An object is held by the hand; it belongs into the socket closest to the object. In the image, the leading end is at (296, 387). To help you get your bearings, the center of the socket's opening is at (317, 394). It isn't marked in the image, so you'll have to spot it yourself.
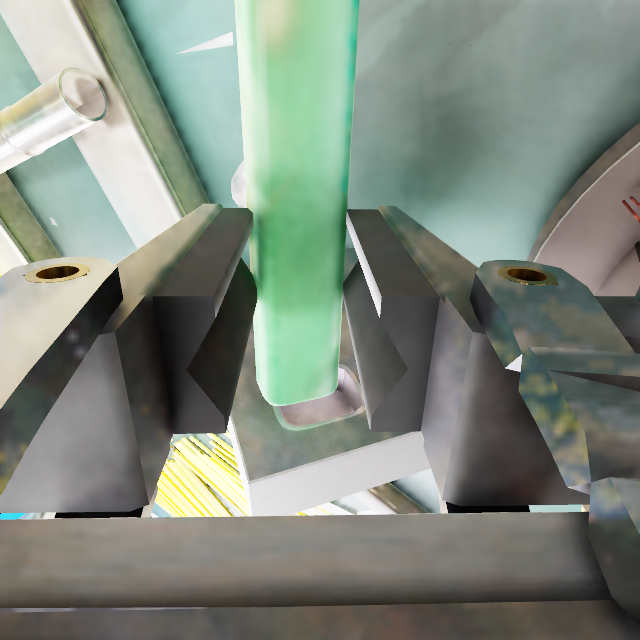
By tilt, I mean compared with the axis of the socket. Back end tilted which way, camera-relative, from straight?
Away from the camera.
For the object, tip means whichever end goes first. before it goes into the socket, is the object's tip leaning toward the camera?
yes
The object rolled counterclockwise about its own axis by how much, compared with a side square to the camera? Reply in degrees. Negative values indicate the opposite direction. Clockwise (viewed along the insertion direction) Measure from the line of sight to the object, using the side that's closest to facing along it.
18
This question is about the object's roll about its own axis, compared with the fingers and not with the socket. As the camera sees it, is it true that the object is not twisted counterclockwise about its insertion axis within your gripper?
No
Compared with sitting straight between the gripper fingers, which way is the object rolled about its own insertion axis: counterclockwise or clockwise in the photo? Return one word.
counterclockwise
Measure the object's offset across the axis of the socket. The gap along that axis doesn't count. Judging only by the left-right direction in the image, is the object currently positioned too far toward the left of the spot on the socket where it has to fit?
Yes
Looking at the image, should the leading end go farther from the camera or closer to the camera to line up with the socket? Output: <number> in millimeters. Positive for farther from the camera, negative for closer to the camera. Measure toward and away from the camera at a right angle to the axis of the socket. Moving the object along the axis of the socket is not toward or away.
4.0
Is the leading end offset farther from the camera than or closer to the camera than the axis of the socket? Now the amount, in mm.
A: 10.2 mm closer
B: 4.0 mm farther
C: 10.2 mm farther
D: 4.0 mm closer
D
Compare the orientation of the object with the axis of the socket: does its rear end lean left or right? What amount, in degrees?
0 deg
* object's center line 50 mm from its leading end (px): (296, 218)
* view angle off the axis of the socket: 42 deg
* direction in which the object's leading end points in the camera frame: [-0.02, 0.88, 0.48]
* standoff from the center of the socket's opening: 7.7 mm
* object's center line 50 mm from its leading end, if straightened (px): (296, 233)
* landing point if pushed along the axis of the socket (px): (296, 404)
